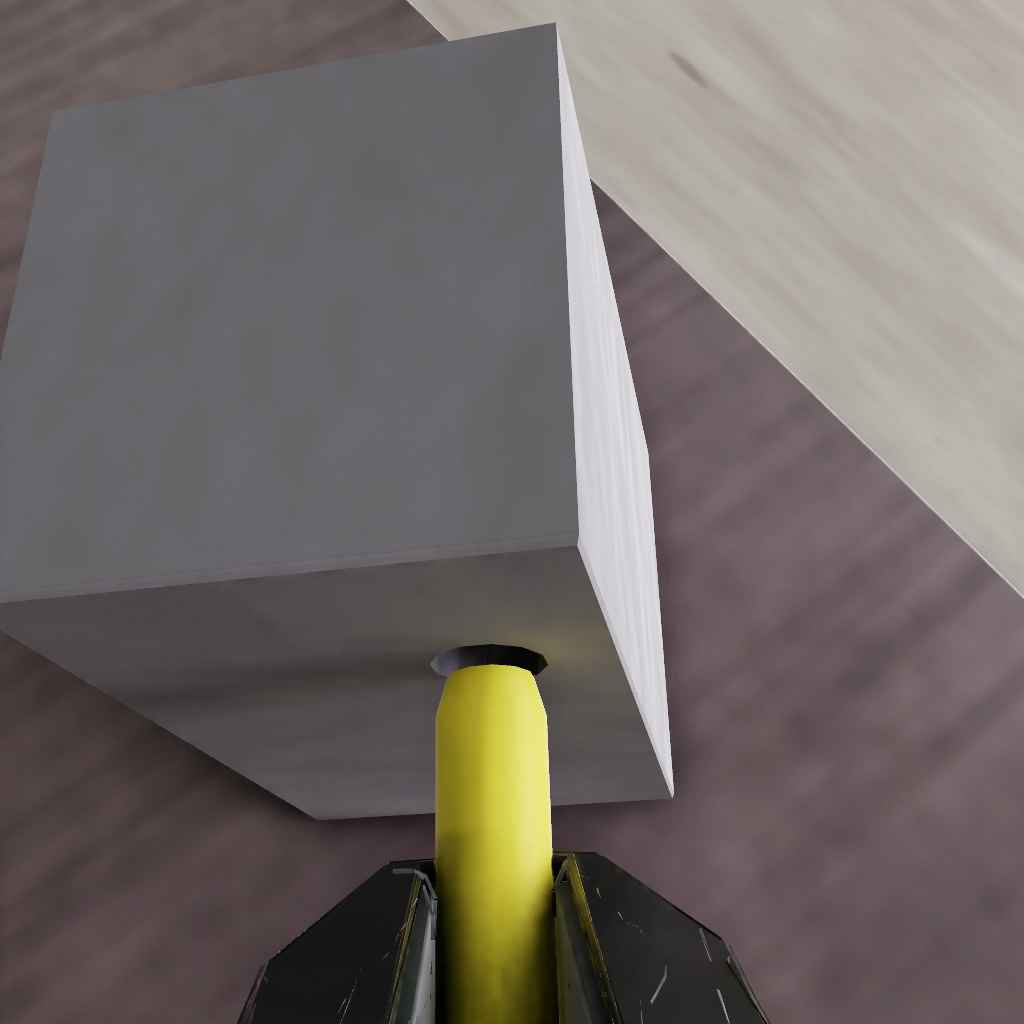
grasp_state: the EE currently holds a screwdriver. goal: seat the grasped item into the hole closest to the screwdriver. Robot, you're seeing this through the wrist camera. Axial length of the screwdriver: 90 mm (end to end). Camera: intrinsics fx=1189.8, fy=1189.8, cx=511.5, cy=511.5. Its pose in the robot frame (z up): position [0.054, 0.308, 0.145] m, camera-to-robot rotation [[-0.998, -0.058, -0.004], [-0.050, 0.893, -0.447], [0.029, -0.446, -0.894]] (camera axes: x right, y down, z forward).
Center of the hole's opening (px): (489, 664)
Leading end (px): (490, 678)
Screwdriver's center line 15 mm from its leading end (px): (494, 881)
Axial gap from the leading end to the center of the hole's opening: 2 mm
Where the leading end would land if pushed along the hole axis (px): (490, 657)
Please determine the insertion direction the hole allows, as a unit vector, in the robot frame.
[0.06, -1.00, 0.00]
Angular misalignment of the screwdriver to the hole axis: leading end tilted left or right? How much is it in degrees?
Left, 1 degree
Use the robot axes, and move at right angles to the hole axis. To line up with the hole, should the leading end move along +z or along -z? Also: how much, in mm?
-z, 2 mm
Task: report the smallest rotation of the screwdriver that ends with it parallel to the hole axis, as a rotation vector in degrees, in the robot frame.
[1, 0, -1]
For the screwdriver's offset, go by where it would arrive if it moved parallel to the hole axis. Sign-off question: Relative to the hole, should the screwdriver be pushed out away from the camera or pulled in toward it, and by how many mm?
Out away from the camera, 2 mm
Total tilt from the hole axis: 1 degree
